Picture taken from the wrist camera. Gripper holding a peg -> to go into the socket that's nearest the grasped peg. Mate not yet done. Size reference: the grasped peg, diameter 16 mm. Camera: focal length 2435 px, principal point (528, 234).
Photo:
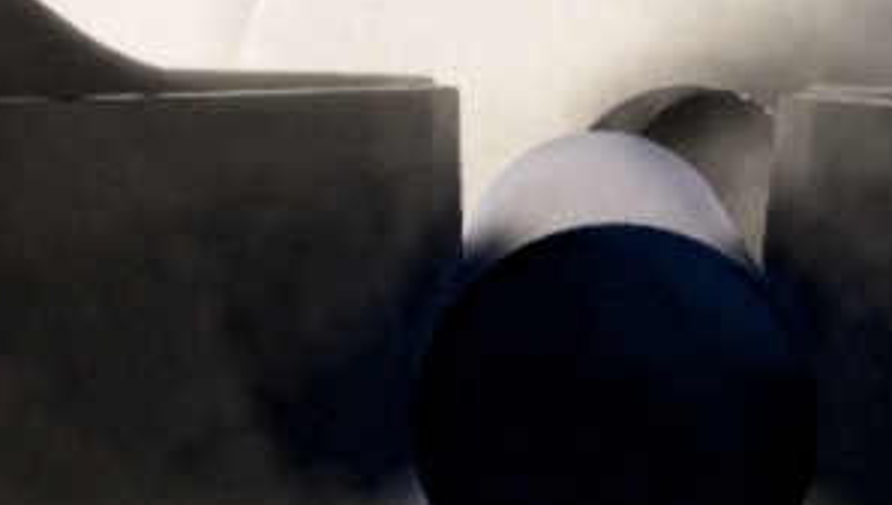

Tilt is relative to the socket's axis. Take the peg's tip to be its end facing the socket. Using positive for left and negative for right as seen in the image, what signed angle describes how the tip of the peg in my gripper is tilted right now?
16°
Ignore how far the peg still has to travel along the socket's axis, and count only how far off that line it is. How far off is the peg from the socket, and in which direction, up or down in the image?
2.2 mm down
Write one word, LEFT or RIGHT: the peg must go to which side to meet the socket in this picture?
RIGHT
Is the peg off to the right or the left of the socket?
It's off to the left.
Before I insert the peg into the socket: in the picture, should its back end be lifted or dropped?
Lifted
